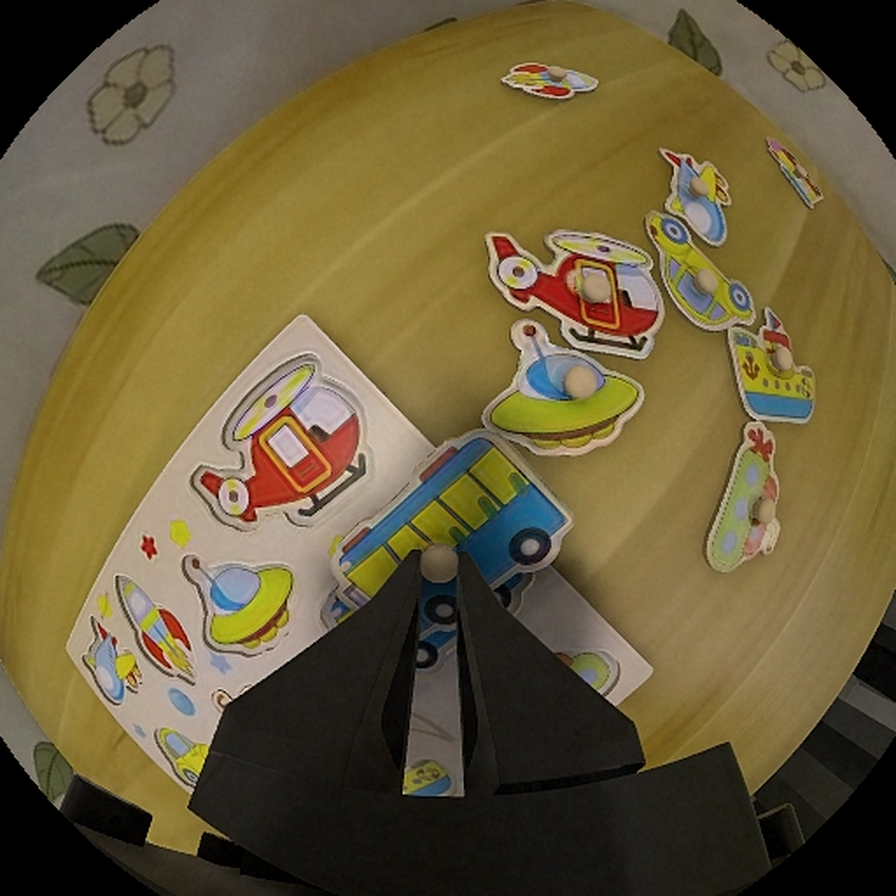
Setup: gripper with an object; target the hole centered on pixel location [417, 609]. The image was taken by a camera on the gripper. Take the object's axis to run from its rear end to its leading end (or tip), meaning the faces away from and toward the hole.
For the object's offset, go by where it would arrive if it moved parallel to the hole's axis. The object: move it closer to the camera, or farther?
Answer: Farther
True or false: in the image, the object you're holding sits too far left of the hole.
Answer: False
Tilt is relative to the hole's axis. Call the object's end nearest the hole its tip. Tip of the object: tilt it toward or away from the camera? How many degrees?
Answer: Away, 15.0°
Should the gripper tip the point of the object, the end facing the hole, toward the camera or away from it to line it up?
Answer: Away from it
